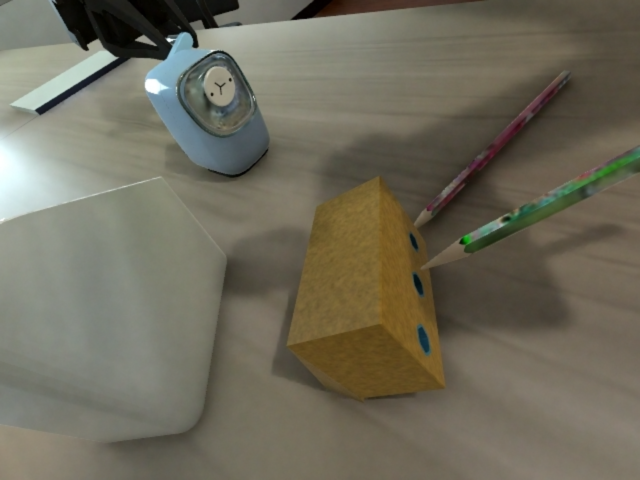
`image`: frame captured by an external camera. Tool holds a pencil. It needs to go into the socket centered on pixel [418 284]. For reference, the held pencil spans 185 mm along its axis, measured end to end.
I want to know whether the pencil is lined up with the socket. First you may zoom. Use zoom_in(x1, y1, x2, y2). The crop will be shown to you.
zoom_in(350, 180, 480, 310)
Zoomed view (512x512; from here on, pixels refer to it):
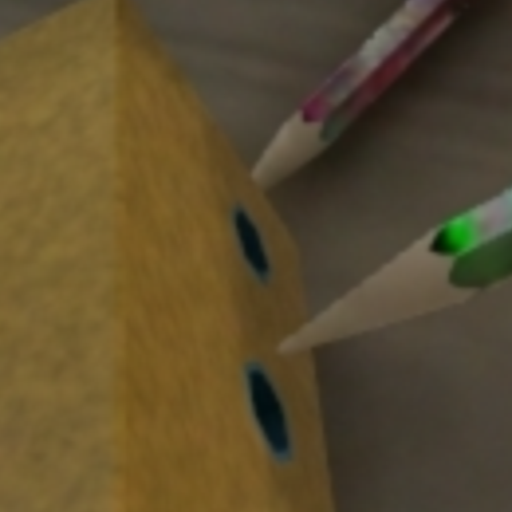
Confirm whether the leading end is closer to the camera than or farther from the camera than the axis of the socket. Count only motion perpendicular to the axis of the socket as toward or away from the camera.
closer
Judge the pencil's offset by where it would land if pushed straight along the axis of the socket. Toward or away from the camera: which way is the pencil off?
Toward the camera
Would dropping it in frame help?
Yes
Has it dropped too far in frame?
No
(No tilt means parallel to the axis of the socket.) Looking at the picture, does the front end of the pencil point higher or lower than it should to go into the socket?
lower
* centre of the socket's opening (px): (268,411)
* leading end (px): (279,351)
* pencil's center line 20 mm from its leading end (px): (467,256)
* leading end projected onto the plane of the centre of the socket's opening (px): (230,366)
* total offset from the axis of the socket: 9 mm
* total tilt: 10°
